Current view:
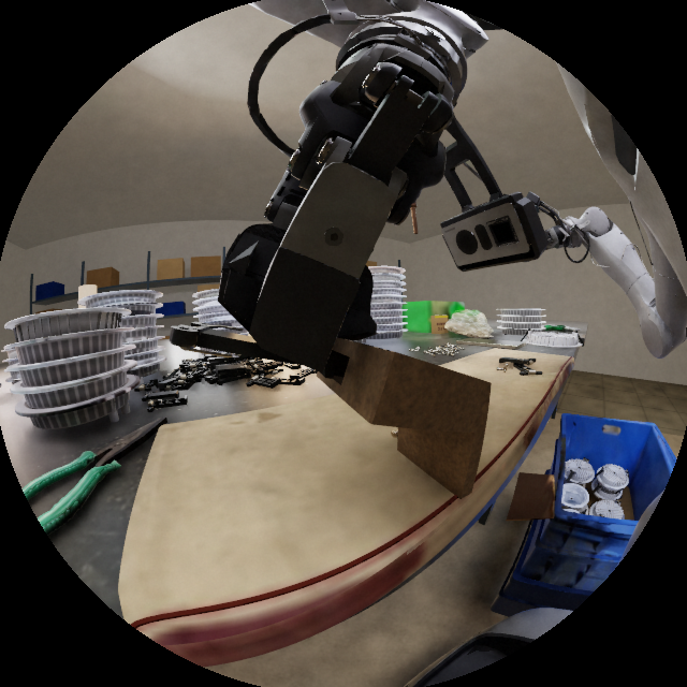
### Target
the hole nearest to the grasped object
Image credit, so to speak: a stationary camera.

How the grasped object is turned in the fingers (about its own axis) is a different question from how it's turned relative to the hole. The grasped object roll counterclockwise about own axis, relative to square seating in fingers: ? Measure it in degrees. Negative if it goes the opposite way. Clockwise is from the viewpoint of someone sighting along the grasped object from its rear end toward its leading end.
-1

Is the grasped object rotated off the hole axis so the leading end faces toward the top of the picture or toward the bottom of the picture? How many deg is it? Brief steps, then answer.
Leading end at (328, 363)
30 mm back along its center line: (237, 347)
If it were straight, that would be at (239, 338)
The difference has a component of 9.0 px toward the bottom of the picture
At about 3.28 px/mm, that's 9.0 / 3.28 = 2.7 mm
Its rear end leans asin(2.7 / 30) = 5° that way, so its leading end points toward the top of the picture
So: Up, 5°

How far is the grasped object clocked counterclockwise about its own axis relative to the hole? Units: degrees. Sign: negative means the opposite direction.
-1
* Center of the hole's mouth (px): (336, 365)
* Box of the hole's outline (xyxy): [325, 349, 349, 385]
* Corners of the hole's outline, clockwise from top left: (331, 349), (349, 357), (341, 385), (325, 373)
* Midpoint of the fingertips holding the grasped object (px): (284, 355)
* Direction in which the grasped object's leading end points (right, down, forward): [0.91, 0.18, 0.37]
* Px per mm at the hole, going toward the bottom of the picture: 3.0
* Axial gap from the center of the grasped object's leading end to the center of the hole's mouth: 2.7 mm
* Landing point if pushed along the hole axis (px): (336, 365)
